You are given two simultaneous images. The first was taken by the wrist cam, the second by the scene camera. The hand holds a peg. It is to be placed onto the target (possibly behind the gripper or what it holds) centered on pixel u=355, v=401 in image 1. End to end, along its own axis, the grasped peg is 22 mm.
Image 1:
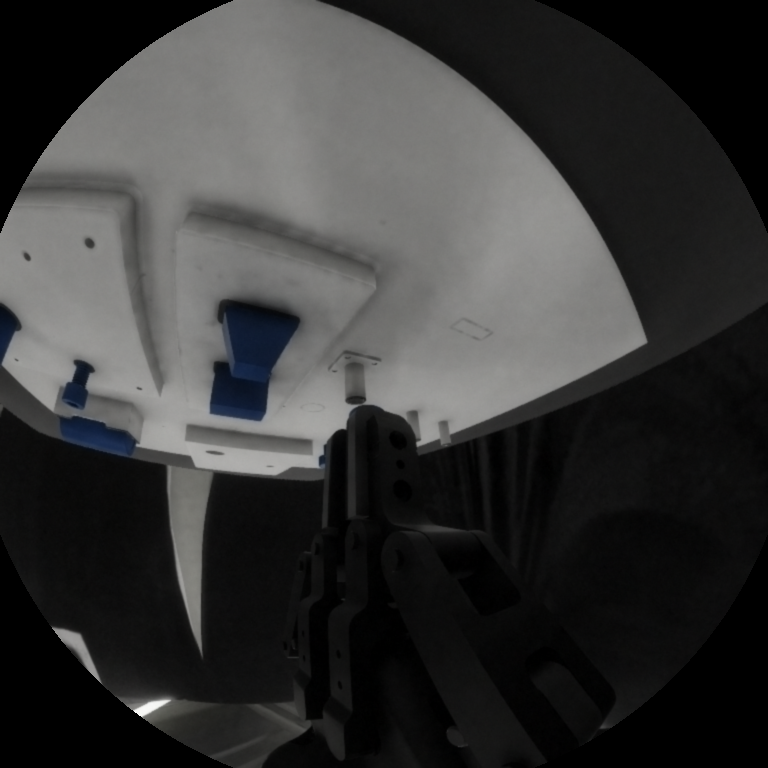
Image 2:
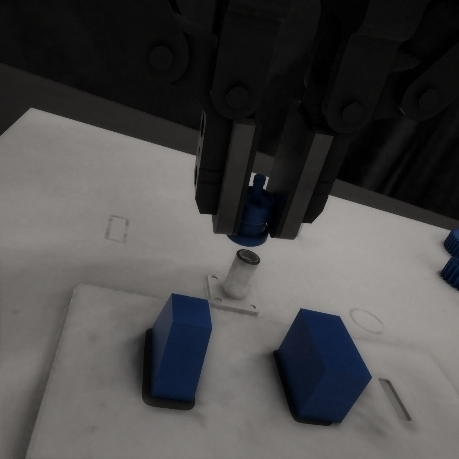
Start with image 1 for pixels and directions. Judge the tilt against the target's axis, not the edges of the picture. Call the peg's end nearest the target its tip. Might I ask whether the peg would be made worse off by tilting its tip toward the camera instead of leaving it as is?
No

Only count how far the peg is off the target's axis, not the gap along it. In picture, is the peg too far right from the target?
Yes

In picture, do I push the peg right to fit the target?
No

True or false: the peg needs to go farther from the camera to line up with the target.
True

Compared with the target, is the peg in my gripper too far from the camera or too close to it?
It's too close to the camera.

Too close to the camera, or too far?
Too close.
